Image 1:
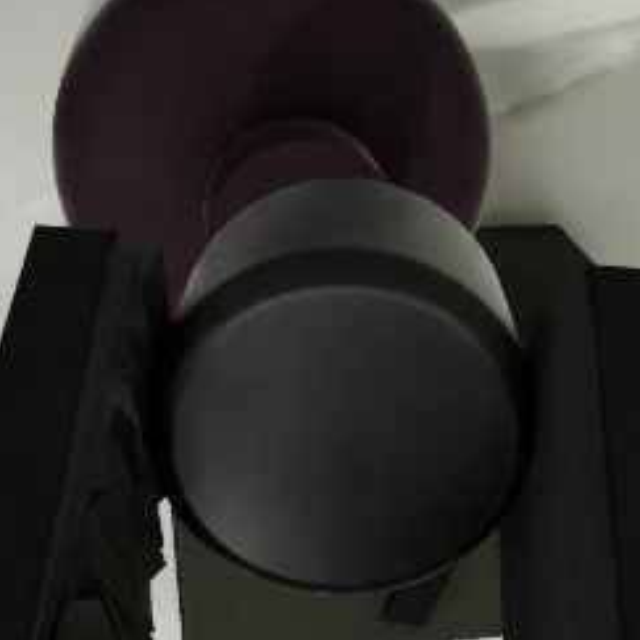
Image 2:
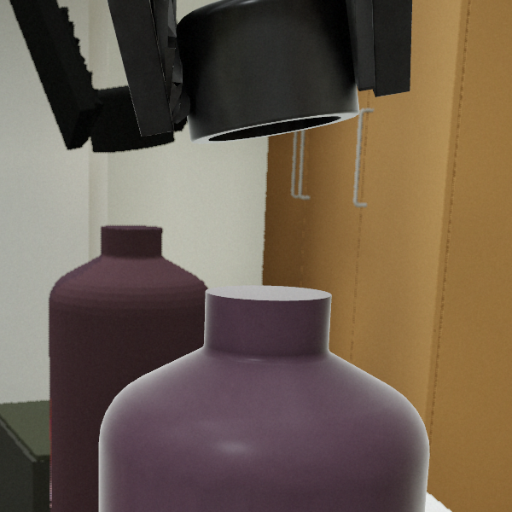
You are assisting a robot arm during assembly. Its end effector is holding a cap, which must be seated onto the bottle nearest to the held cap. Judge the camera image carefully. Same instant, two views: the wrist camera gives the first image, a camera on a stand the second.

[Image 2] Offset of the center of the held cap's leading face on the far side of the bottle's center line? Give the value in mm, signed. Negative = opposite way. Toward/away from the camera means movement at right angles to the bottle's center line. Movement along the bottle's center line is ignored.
+1.6

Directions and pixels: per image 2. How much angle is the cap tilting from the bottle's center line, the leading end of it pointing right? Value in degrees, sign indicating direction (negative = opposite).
+10.1

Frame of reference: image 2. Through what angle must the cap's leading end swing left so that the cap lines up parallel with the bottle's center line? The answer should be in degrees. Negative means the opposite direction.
+10.1

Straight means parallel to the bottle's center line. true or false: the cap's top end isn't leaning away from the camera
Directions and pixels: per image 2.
false
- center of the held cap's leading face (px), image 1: [345, 335]
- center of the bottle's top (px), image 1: [306, 236]
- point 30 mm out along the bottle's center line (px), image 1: [341, 337]
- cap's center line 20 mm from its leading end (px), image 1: [343, 428]
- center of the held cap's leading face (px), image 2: [274, 129]
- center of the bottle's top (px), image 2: [268, 292]
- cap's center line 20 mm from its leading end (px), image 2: [260, 25]
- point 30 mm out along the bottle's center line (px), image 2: [274, 142]
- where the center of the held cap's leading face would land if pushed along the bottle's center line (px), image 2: [267, 291]
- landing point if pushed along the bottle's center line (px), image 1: [305, 225]
